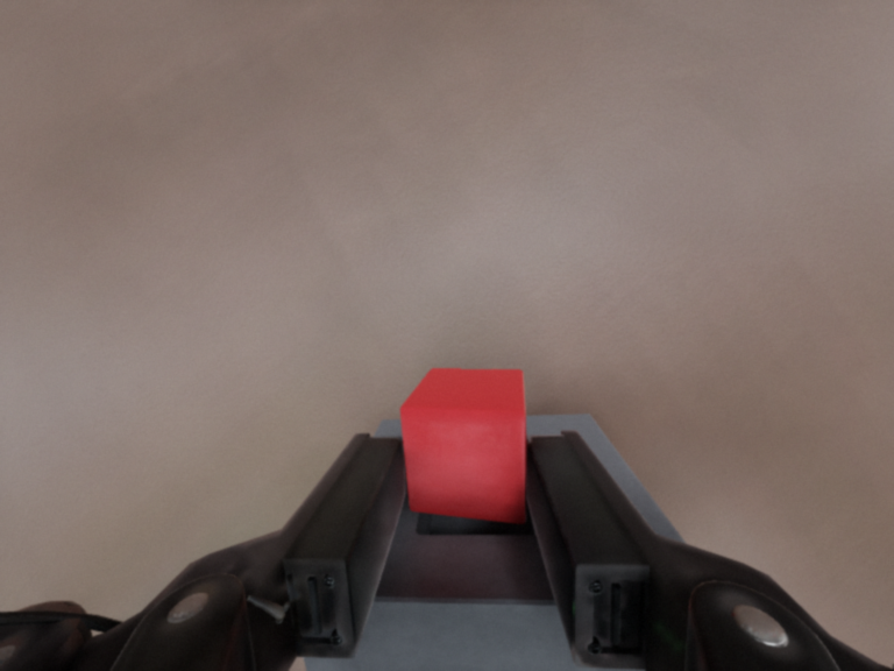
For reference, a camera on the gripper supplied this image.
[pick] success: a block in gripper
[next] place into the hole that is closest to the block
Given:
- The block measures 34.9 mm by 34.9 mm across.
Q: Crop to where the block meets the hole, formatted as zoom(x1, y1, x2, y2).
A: zoom(370, 380, 600, 610)
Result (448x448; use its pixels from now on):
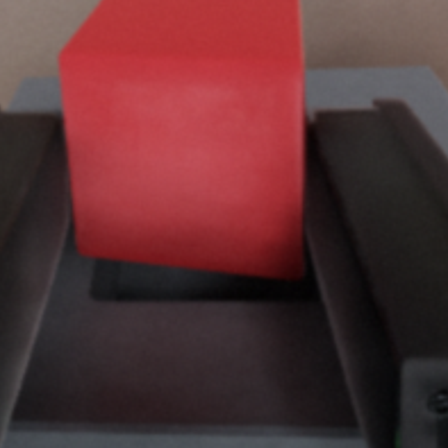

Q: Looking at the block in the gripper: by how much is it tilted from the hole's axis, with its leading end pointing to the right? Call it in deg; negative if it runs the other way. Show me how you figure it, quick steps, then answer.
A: Leading end at (200, 195)
30 mm back along its center line: (193, 37)
If it were straight, that would be at (191, 41)
The difference has a component of 1.8 px to the right
At about 6.08 px/mm, that's 1.8 / 6.08 = 0.3 mm
Its rear end leans asin(0.3 / 30) = 1° that way, so its leading end points to the left
Answer: -1

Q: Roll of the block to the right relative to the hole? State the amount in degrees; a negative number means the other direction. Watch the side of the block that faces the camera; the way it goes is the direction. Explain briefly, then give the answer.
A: Across its leading end, its midline runs from (105, 187) to (302, 204)
Matched to the hole, that would run from (103, 196) to (301, 195)
So it's rolled about 8° to the left
Answer: -8

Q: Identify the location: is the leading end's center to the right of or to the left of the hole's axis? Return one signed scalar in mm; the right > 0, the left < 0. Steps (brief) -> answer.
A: Leading end at (200, 195), hole at (212, 207)
Gap along the axis ≈ 0.8 mm
Pushed straight in, it lands at (201, 199)
Its miss has a component of 10.9 px to the left
Scale that way ≈ 5.74 px/mm
Offset = 10.9 / 5.74 = 1.9 mm
Answer: -1.9

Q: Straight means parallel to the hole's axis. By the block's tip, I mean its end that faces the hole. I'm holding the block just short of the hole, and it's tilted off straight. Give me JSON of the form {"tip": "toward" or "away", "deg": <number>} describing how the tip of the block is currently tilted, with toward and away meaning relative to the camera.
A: {"tip": "toward", "deg": 2}

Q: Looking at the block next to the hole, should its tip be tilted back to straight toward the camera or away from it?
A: Its tip should be tilted back away from the camera.

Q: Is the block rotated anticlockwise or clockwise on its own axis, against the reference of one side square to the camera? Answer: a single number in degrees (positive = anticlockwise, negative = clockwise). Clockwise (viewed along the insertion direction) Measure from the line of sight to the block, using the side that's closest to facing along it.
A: -9

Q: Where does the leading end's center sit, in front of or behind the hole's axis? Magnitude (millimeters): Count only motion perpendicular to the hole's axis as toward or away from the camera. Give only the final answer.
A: behind, 2.2 mm

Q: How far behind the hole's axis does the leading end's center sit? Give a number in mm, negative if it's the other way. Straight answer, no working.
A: 2.2

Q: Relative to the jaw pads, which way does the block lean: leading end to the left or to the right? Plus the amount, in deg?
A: 0 degrees

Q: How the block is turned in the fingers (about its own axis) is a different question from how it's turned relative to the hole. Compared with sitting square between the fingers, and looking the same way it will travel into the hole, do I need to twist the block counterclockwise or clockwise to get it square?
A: counterclockwise

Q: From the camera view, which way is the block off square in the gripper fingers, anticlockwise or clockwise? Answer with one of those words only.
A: clockwise
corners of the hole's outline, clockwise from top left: (118, 143), (303, 139), (350, 302), (87, 301)
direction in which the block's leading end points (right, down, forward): [0.06, 0.98, 0.21]
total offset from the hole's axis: 2.9 mm
